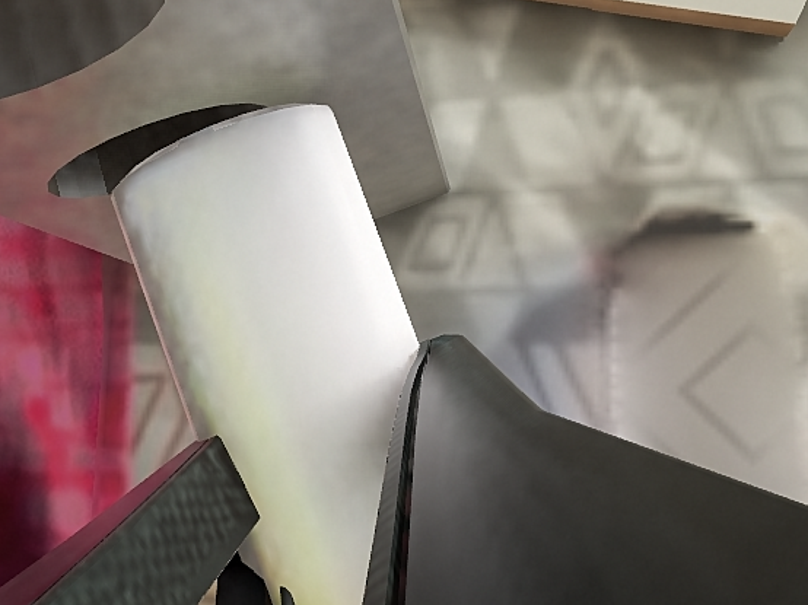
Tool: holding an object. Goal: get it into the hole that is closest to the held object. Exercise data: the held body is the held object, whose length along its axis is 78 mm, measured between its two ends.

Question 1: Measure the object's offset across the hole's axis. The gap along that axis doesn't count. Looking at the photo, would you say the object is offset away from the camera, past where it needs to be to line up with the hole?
No
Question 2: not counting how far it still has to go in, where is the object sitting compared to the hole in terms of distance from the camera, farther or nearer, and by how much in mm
nearer, 4 mm
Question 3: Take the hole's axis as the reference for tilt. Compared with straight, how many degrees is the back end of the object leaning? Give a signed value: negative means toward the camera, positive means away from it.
+5°
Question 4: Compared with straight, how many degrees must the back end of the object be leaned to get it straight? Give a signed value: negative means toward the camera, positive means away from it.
-5°
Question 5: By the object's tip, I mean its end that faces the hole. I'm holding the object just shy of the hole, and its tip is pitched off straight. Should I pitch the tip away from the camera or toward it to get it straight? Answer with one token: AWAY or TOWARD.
AWAY
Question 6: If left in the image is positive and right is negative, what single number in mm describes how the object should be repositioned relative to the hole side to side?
+6 mm
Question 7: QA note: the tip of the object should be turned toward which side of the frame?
Right
